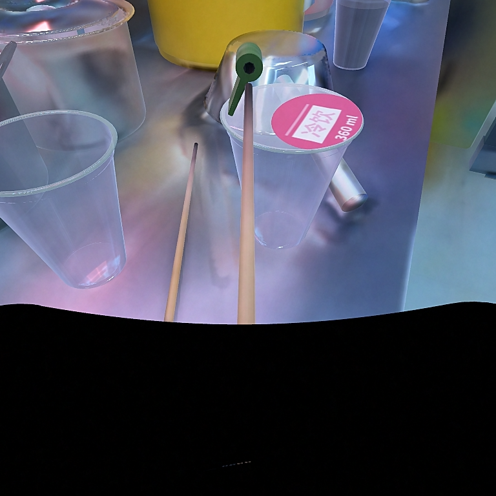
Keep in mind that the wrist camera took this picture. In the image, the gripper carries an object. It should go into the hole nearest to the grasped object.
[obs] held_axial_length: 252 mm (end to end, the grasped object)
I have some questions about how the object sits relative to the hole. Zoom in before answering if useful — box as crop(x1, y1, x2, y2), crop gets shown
crop(190, 30, 290, 130)
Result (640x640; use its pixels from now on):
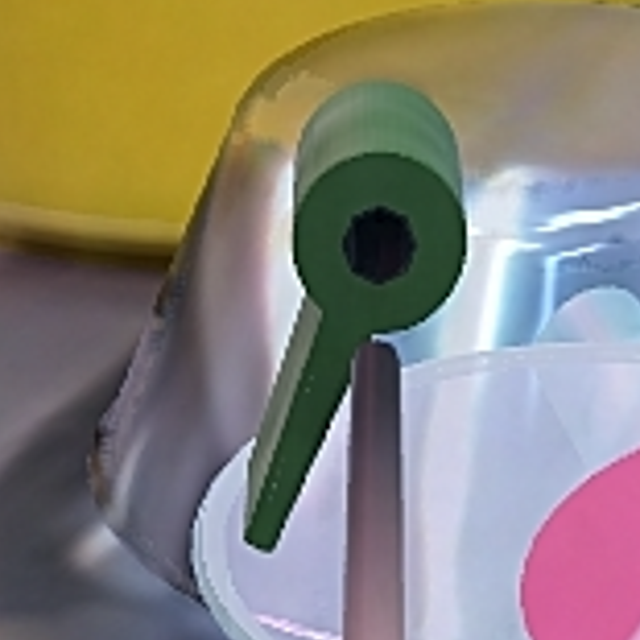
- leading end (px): (376, 363)
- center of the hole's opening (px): (379, 245)
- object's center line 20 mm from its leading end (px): (375, 477)
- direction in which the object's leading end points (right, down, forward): [0.01, -0.80, 0.60]
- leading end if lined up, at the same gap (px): (381, 303)
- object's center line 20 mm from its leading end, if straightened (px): (378, 458)
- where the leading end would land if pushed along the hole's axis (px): (374, 303)

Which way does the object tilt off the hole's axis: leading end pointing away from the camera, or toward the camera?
toward

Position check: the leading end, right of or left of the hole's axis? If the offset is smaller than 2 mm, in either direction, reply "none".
none

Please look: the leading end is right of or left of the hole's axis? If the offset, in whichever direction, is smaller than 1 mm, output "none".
none

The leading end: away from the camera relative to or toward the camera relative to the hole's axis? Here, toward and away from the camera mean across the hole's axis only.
away

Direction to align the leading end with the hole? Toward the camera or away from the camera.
toward
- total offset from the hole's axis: 5.5 mm
